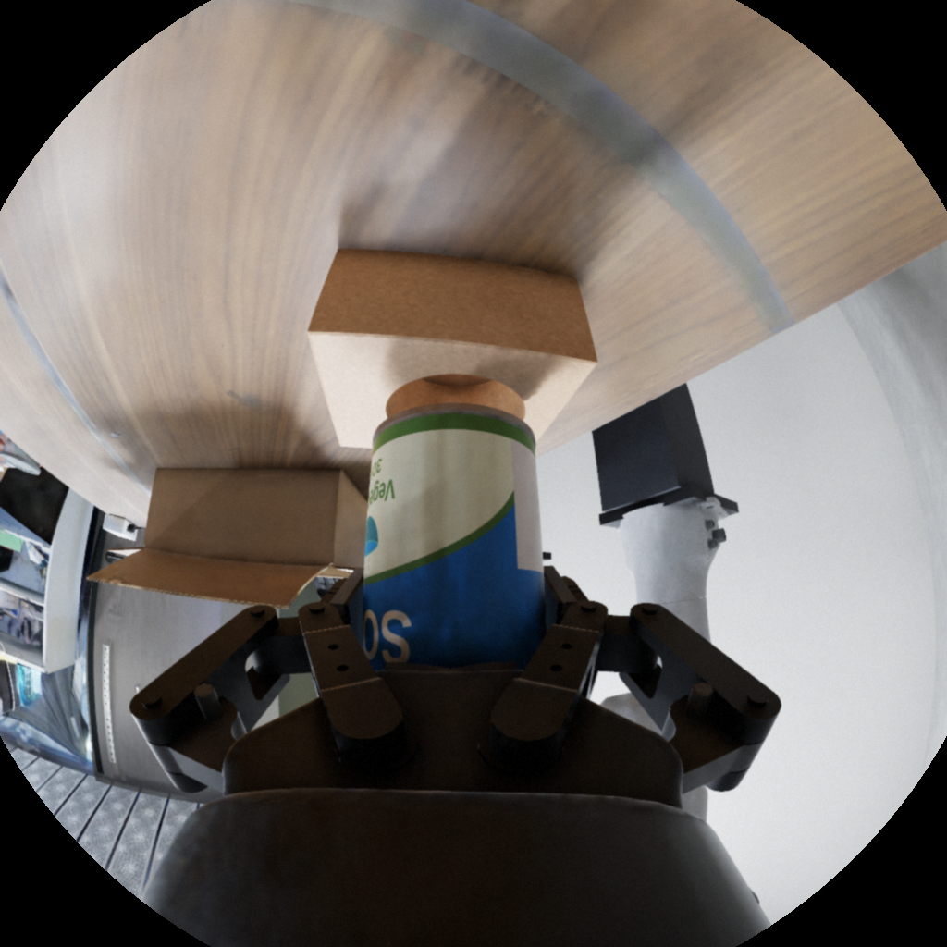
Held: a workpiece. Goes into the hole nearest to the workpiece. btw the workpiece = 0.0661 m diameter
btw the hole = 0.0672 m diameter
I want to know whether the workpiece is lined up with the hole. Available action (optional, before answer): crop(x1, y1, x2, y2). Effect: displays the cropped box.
crop(250, 270, 760, 780)
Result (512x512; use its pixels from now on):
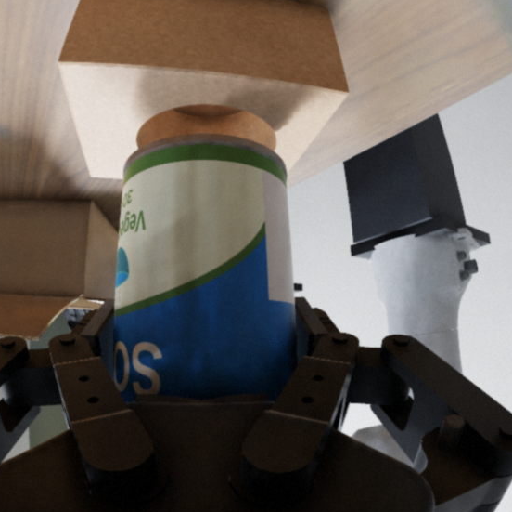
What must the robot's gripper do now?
Move the workpiece 18.2 mm to the far side. Then guide it straight in.
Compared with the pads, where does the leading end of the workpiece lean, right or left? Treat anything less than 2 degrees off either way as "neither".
neither
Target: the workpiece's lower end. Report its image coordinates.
(204, 176)
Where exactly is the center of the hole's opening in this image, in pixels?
(206, 145)
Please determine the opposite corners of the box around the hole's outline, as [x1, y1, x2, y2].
[136, 104, 276, 175]
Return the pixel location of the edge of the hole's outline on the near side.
(207, 104)
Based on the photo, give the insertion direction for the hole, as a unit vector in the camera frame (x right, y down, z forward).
[0.00, -0.93, 0.36]
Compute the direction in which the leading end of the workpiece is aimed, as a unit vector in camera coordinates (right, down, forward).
[-0.01, -0.93, 0.37]
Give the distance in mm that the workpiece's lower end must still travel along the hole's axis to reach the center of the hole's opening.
25.0 mm
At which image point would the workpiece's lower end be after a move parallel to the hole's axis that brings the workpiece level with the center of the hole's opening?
(206, 125)
